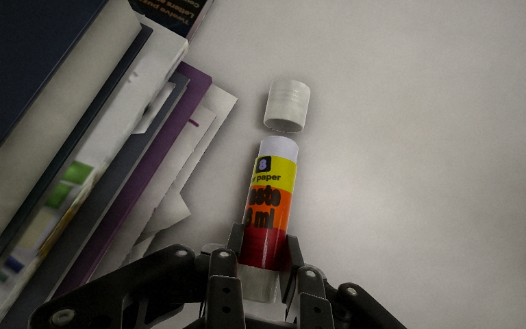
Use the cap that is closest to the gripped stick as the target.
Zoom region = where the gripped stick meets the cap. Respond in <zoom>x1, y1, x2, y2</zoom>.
<zoom>210, 90, 430, 310</zoom>
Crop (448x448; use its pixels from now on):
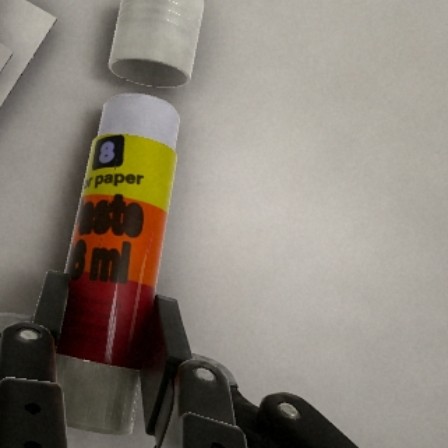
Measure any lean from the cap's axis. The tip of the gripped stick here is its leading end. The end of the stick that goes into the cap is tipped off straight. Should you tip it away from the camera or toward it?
toward
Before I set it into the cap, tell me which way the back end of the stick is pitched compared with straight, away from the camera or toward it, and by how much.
Toward the camera by 9°
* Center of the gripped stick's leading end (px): (142, 107)
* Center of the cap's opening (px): (148, 73)
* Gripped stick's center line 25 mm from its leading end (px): (129, 175)
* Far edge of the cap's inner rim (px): (146, 85)
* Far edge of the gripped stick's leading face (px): (140, 120)
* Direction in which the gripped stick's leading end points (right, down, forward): [0.19, -0.93, 0.31]
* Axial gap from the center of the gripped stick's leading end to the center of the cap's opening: 12 mm
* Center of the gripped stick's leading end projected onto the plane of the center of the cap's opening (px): (148, 75)
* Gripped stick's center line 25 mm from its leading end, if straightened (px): (129, 177)
